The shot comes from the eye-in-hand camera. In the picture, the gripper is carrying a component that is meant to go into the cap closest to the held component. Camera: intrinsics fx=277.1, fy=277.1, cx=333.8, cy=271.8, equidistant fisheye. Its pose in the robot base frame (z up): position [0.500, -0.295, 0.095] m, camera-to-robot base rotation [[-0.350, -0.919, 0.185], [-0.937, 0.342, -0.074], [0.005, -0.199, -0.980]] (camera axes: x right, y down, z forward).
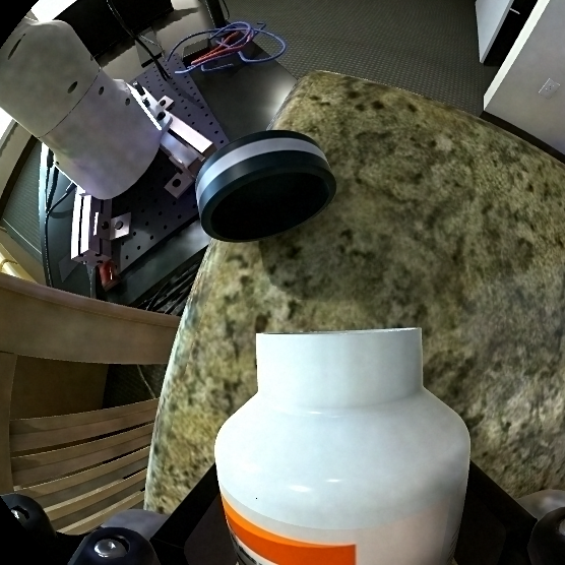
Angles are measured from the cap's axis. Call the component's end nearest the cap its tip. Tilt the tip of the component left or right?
Left
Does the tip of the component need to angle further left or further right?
Further left
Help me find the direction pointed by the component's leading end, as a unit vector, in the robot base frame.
[0.95, -0.32, 0.00]
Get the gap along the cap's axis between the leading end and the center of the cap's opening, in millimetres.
37 mm
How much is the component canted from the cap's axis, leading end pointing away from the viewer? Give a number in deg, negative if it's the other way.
-1
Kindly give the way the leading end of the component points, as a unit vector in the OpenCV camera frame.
[-0.03, -0.98, 0.20]
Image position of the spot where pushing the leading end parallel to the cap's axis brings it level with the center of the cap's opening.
(281, 173)
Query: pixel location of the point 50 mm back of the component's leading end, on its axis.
(345, 536)
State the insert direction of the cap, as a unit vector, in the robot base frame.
[1.00, 0.00, 0.00]
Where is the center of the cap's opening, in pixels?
(271, 210)
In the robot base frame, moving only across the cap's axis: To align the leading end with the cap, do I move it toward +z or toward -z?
-z
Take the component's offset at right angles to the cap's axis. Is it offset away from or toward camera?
Toward
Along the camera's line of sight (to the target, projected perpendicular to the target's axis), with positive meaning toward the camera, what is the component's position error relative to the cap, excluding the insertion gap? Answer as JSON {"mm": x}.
{"mm": 16}
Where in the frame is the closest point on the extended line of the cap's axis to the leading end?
(315, 339)
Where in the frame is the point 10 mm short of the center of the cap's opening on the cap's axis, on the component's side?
(281, 242)
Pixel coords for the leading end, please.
(338, 332)
